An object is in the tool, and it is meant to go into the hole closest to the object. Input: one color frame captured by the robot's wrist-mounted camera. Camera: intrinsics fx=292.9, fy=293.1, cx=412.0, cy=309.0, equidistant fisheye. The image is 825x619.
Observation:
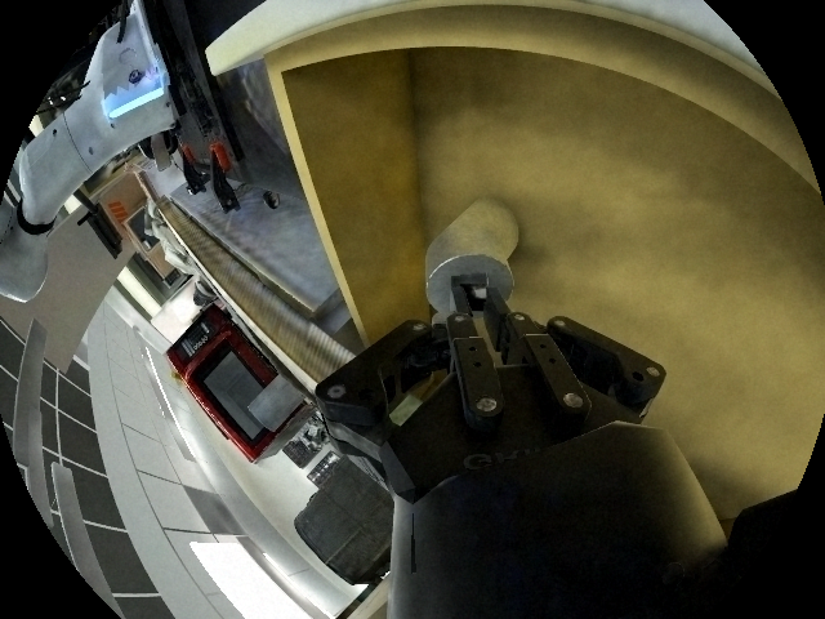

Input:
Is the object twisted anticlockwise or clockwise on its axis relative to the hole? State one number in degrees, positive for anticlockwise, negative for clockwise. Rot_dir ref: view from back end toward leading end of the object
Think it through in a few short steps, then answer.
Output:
Across its leading end, its midline runs from (458, 296) to (486, 297)
Matched to the hole, that would run from (458, 298) to (486, 295)
So it's rolled about 9° clockwise
So: -9
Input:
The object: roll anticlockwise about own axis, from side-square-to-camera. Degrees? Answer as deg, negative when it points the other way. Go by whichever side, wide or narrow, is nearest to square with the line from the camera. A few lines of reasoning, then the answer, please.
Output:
Across its leading end, its midline runs from (458, 296) to (486, 297)
Square to the camera, that would run from (458, 299) to (486, 294)
So it's rolled about 14° clockwise
So: -14
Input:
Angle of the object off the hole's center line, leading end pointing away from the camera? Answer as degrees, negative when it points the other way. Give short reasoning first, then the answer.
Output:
If it were straight, the object would be seen about 45° from end-on
It's seen about 40° from end-on
Its back end leans 45 - 40 = 5° nearer to the camera, so its leading end points further from the camera
So: 5
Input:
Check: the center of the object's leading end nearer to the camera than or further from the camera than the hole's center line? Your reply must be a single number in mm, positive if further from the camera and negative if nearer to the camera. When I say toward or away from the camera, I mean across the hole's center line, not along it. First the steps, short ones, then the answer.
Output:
Leading end at (472, 297), hole at (470, 290)
Gap along the axis ≈ 4.1 mm
Pushed straight in, it lands at (471, 292)
Its miss has a component of 2.1 px further from the camera
Scale that way ≈ 1.18 px/mm
Offset = 2.1 / 1.18 = 1.8 mm
So: 1.8
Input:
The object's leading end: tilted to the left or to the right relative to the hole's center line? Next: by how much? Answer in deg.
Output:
0 deg
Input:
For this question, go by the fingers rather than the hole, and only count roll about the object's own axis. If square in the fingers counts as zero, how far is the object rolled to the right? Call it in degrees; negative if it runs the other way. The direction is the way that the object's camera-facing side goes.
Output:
1
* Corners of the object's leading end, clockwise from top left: (459, 282), (489, 283), (484, 310), (457, 309)
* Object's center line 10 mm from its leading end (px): (474, 308)
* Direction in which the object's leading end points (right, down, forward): [0.05, -0.67, 0.74]
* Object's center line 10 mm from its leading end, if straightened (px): (474, 309)
